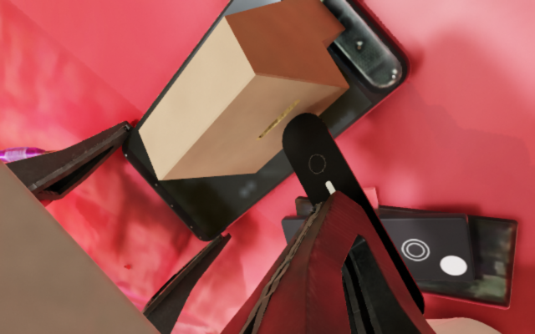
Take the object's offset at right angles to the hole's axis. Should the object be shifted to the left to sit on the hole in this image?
Yes
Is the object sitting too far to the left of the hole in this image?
No
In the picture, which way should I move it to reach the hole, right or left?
left
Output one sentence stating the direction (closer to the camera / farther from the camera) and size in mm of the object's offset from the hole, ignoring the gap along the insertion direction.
The object is 3.3 mm farther from the camera.
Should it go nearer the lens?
Yes
